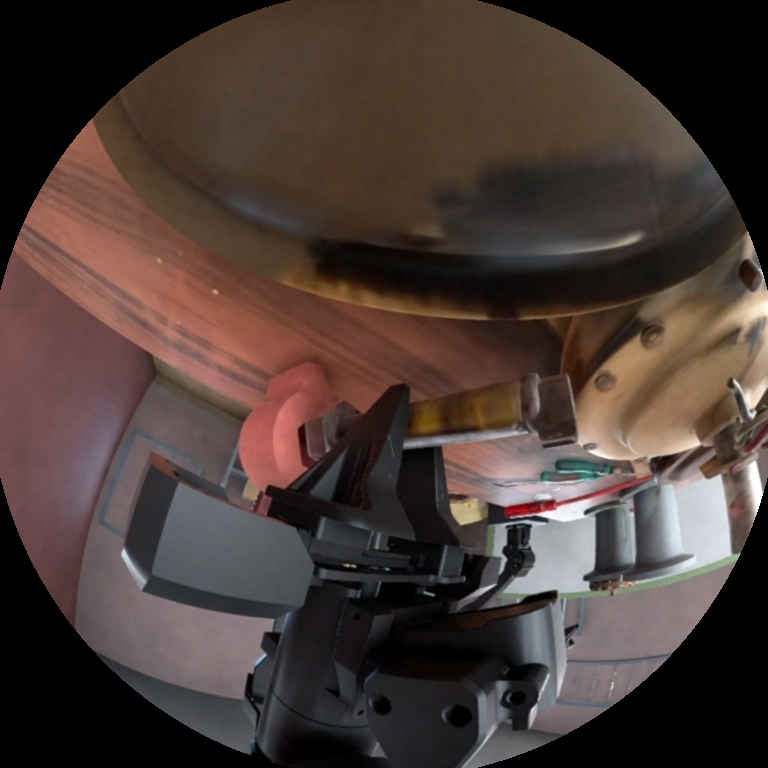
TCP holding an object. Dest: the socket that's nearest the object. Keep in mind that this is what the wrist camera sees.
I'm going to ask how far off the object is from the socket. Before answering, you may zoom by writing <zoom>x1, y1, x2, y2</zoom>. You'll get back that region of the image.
<zoom>240, 250, 610, 620</zoom>
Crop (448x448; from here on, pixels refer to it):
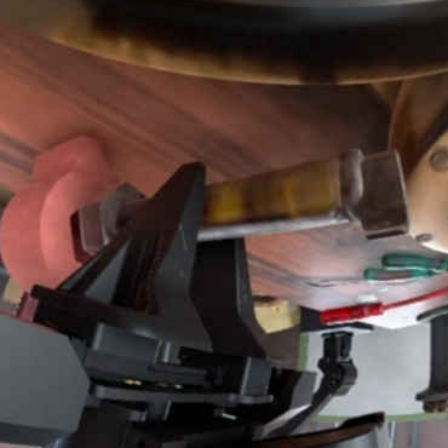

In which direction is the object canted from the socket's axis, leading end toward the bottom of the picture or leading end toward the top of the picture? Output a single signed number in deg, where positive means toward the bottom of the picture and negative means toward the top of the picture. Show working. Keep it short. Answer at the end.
Leading end at [108, 226]
50 mm back along its center line: [179, 217]
If it were straight, that would be at [184, 215]
The difference has a component of 1.3 px toward the bottom of the picture
At about 2.25 px/mm, that's 1.3 / 2.25 = 0.6 mm
Its rear end leans asin(0.6 / 50) = 1° that way, so its leading end points toward the top of the picture
=> -1

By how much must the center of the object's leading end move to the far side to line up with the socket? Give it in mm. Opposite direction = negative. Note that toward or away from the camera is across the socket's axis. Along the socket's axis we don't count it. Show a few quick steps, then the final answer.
Leading end at [108, 226], socket at [100, 235]
Gap along the axis ≈ 4.0 mm
Pushed straight in, it lands at [103, 227]
Its miss has a component of 3.7 px to the far side
Scale that way ≈ 1.35 px/mm
Offset = 3.7 / 1.35 = 2.7 mm
=> -2.7

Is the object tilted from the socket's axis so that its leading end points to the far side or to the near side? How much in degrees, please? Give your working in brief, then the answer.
Leading end at [108, 226]
50 mm back along its center line: [179, 217]
If it were straight, that would be at [184, 215]
The difference has a component of 4.9 px to the near side
At about 1.26 px/mm, that's 4.9 / 1.26 = 3.9 mm
Its rear end leans asin(3.9 / 50) = 4° that way, so its leading end points to the far side
=> far side, 4°
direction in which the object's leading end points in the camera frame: [-0.76, 0.22, 0.61]
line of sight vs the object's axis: 39°
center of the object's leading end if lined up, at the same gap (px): [105, 234]
